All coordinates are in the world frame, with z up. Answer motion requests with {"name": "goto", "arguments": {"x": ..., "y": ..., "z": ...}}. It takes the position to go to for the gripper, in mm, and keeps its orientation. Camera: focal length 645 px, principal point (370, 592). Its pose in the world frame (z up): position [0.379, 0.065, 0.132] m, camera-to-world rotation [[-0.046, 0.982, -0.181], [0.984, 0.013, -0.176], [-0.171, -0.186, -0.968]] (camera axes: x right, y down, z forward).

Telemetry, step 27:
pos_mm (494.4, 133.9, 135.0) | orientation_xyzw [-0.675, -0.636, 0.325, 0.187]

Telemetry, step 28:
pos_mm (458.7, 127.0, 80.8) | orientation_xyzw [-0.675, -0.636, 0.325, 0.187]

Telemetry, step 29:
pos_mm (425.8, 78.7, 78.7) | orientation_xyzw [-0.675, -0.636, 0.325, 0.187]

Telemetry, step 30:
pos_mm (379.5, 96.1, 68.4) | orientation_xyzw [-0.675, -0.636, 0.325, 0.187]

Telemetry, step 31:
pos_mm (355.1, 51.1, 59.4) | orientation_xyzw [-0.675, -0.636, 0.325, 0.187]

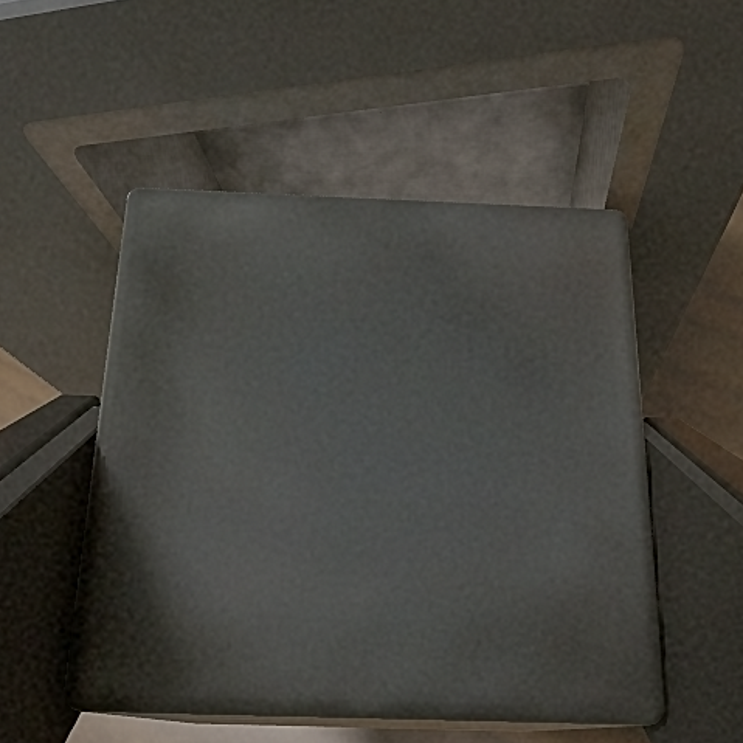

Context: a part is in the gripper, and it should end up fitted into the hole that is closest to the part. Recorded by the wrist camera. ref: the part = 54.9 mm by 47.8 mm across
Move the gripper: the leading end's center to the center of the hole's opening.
{"name": "goto", "arguments": {"x": 352.2, "y": 52.0, "z": 66.0}}
